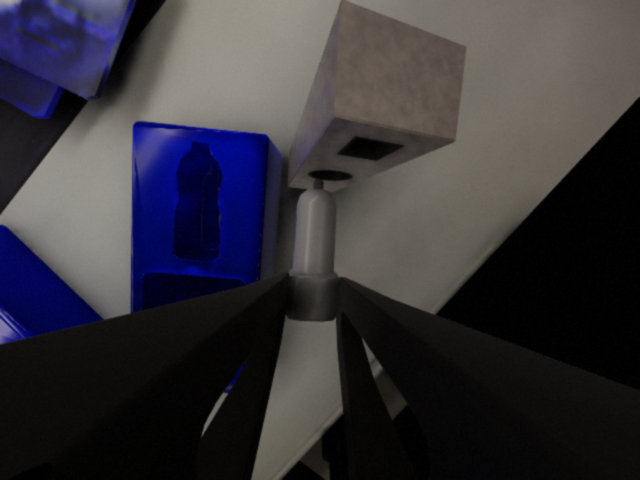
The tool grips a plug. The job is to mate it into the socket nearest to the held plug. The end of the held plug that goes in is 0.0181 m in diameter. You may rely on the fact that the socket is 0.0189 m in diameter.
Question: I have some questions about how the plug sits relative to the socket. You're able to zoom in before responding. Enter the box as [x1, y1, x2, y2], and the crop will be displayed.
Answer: [210, 110, 430, 330]
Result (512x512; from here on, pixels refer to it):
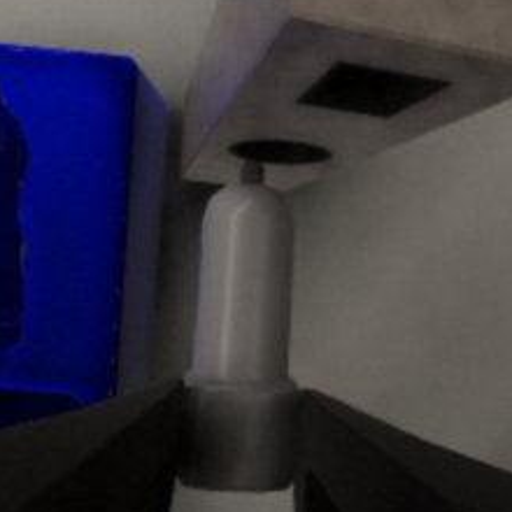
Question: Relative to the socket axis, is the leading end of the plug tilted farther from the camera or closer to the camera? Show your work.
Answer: Leading end at (253, 160)
50 mm back along its center line: (238, 415)
If it were straight, that would be at (237, 408)
The difference has a component of 8.2 px closer to the camera
At about 1.6 px/mm, that's 8.2 / 1.6 = 5.1 mm
Its back end leans asin(5.1 / 50) = 6° that way, so its leading end points farther from the camera
So: farther
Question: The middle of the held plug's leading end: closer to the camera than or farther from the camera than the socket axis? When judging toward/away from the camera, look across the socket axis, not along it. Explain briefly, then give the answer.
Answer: Leading end at (253, 160), socket at (279, 153)
Gap along the axis ≈ 3.4 mm
Pushed straight in, it lands at (254, 142)
Its miss has a component of 9.1 px closer to the camera
Scale that way ≈ 1.21 px/mm
Offset = 9.1 / 1.21 = 7.5 mm
So: closer
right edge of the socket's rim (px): (325, 156)
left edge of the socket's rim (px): (234, 150)
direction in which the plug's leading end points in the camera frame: [0.06, -1.00, 0.02]
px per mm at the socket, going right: 4.7
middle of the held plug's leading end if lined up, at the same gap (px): (278, 169)
